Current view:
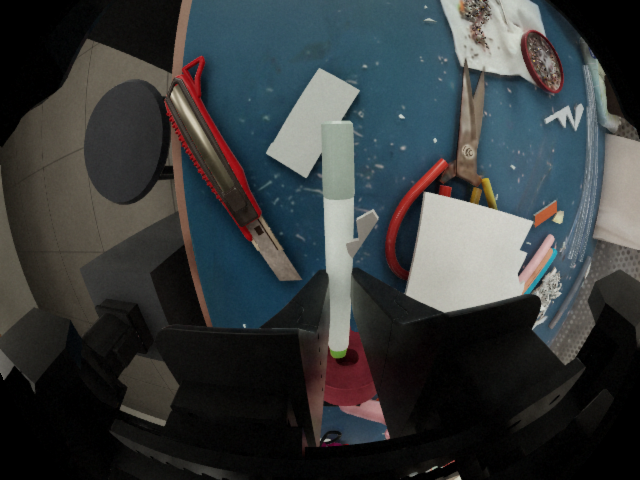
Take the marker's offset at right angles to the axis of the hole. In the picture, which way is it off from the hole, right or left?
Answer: left
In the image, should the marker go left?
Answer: No
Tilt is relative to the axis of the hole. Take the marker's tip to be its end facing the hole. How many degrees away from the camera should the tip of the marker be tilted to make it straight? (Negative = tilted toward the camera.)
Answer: -8°
